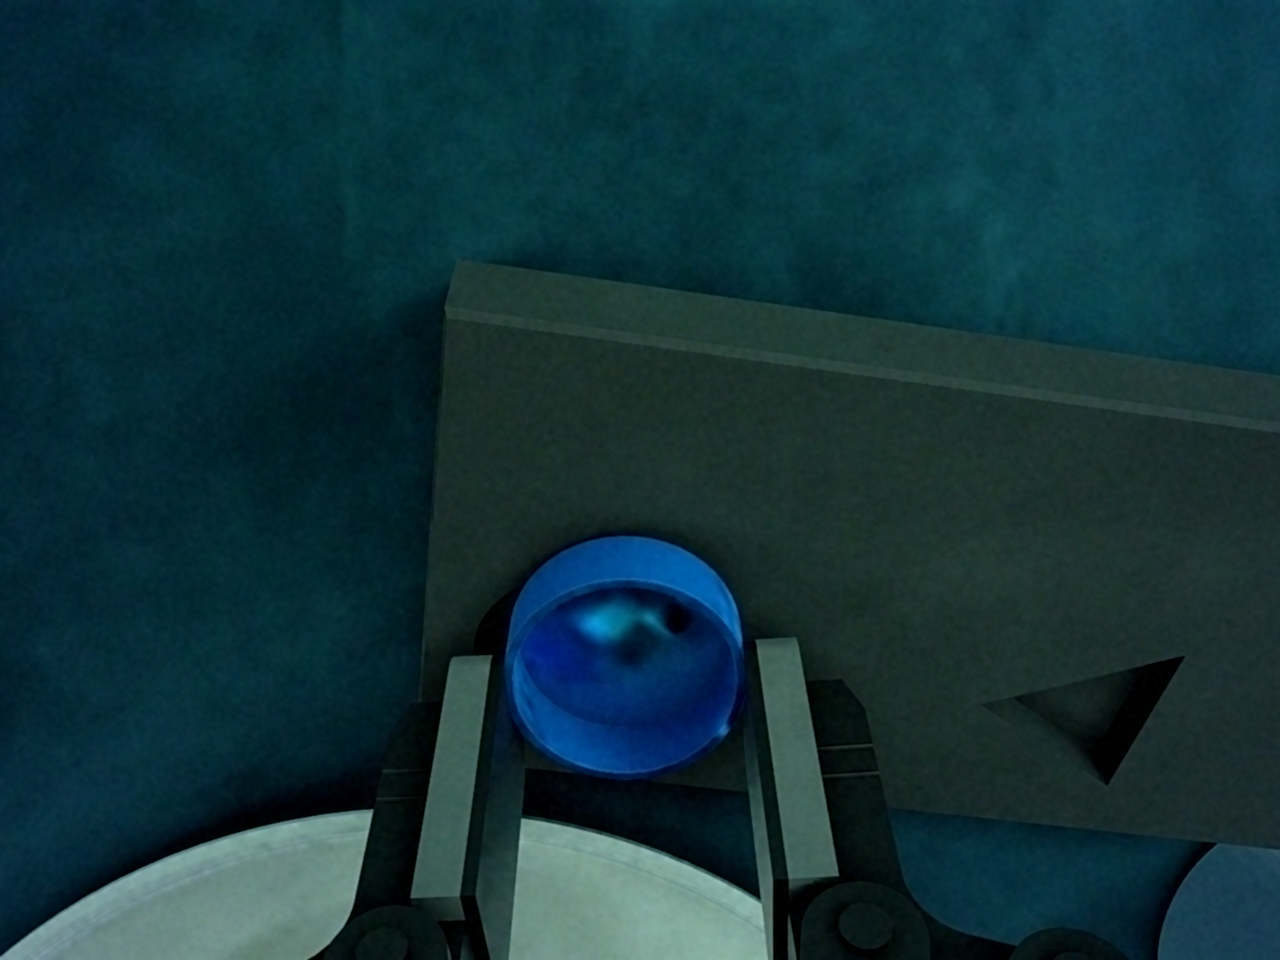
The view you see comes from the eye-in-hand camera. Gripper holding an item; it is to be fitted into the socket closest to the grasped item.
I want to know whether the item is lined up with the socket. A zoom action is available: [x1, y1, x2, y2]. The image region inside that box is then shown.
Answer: [330, 180, 960, 810]
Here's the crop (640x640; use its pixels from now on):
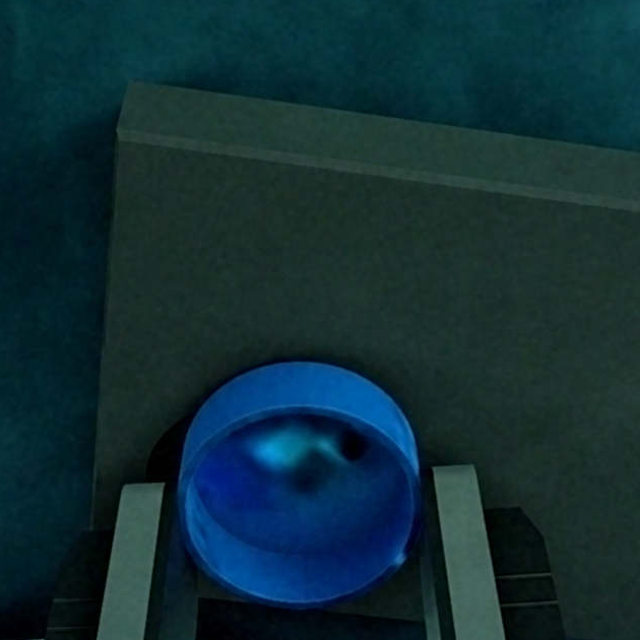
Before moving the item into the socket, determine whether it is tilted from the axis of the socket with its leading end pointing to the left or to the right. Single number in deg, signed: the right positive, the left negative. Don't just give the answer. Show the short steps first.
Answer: Leading end at (299, 462)
10 mm back along its center line: (299, 508)
If it were straight, that would be at (298, 521)
The difference has a component of 1.0 px to the right
At about 8.2 px/mm, that's 1.0 / 8.2 = 0.1 mm
Its rear end leans asin(0.1 / 10) = 1° that way, so its leading end points to the left
Answer: -1
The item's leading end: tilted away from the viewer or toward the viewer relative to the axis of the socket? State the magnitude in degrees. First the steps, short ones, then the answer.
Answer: If it were straight, the item would be seen about 45° from end-on
It's seen about 33° from end-on
Its rear end leans 45 - 33 = 12° toward the viewer, so its leading end points away from the viewer
Answer: 12° away
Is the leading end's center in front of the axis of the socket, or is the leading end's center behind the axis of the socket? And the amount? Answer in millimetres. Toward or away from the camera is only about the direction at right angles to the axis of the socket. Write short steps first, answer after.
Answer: Leading end at (299, 462), socket at (265, 486)
Gap along the axis ≈ 5.2 mm
Pushed straight in, it lands at (300, 434)
Its miss has a component of 53.5 px toward the viewer
Scale that way ≈ 5.31 px/mm
Offset = 53.5 / 5.31 = 10.1 mm
Answer: 10.1 mm in front
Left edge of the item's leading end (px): (182, 458)
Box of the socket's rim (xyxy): [145, 397, 384, 565]
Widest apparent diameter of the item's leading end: 234 px
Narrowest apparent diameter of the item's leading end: 196 px
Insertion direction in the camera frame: [0.01, -0.62, 0.79]
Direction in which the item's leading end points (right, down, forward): [-0.01, -0.44, 0.90]
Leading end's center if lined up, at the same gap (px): (263, 515)
